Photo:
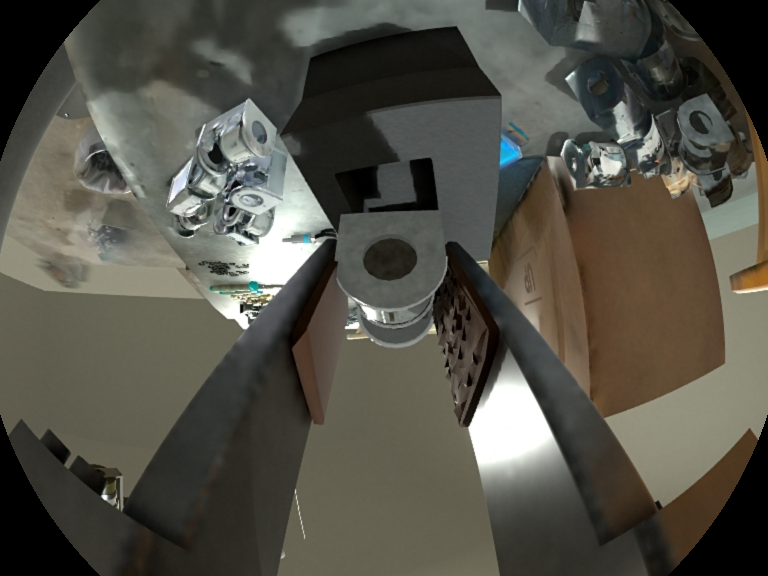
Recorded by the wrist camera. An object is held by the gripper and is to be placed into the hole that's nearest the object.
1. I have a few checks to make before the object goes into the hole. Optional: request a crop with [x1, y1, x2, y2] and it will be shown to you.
[230, 80, 500, 350]
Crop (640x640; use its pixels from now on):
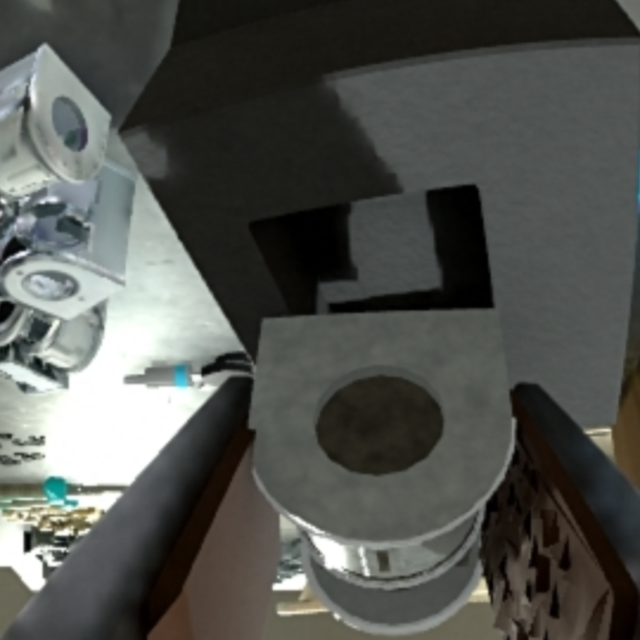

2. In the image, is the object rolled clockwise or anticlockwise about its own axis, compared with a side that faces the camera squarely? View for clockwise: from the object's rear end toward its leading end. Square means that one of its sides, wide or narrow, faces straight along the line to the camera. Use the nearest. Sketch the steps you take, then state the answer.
Across its leading end, its midline runs from (289, 404) to (487, 397)
Square to the camera, that would run from (288, 401) to (487, 400)
So it's rolled about 3° anticlockwise
So: anticlockwise

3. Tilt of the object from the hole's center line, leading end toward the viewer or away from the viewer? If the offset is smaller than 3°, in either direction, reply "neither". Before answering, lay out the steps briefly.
Leading end at (388, 400)
20 mm back along its center line: (388, 530)
If it were straight, that would be at (384, 529)
The difference has a component of 1.1 px away from the viewer
At about 3.32 px/mm, that's 1.1 / 3.32 = 0.3 mm
Its rear end leans asin(0.3 / 20) = 1° that way, so its leading end points toward the viewer
So: neither

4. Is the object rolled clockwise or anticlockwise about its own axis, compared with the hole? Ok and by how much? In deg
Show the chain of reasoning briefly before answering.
Across its leading end, its midline runs from (289, 404) to (487, 397)
Matched to the hole, that would run from (293, 412) to (487, 388)
So it's rolled about 9° clockwise
So: clockwise, 9°

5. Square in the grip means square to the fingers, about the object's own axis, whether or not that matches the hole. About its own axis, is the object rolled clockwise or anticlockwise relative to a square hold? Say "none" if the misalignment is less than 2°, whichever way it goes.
anticlockwise

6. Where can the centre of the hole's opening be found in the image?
(389, 300)

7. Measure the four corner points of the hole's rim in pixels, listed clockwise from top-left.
(245, 222), (477, 183), (502, 367), (325, 387)

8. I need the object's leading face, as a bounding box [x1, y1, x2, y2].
[262, 308, 498, 466]

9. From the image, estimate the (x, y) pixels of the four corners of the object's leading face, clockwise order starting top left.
(262, 318), (498, 308), (479, 461), (309, 466)

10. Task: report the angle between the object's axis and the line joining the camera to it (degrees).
55°

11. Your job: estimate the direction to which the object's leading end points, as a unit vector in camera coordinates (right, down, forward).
[0.02, -0.89, 0.45]

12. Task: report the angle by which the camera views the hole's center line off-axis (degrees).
45°

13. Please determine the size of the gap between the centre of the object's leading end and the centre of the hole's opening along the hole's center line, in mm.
19.5 mm

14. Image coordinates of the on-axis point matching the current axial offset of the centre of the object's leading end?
(386, 399)

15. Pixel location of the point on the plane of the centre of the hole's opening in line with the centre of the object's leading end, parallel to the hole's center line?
(390, 301)

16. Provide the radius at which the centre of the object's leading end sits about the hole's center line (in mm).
0.3 mm
